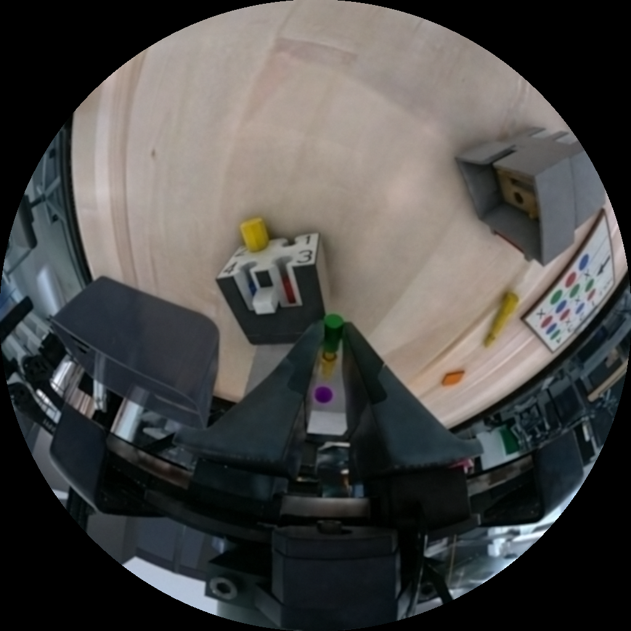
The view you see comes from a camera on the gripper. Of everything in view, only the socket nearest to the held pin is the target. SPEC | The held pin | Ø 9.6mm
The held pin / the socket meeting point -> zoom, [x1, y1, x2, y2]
[290, 330, 390, 430]
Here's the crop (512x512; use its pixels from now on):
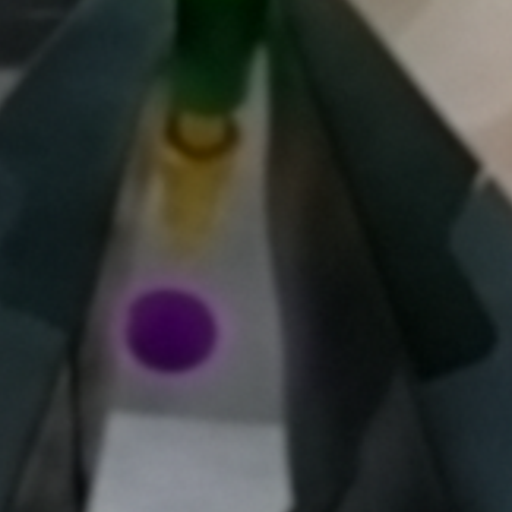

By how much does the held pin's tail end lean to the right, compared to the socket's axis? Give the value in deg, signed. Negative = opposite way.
-4

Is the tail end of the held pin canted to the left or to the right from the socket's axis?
Left
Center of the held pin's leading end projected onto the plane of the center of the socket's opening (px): (166, 318)
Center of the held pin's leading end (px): (183, 258)
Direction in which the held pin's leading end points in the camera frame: [-0.03, 0.73, 0.68]
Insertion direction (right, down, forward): [-0.09, 0.71, 0.69]

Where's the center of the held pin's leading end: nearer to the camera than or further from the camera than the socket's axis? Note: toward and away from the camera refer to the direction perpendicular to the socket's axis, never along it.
Further
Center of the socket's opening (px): (170, 330)

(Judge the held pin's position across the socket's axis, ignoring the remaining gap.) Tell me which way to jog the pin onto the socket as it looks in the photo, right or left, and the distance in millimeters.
Right, 1 millimeter

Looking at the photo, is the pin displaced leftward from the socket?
Yes
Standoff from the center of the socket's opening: 18 mm
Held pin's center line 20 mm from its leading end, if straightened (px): (205, 174)
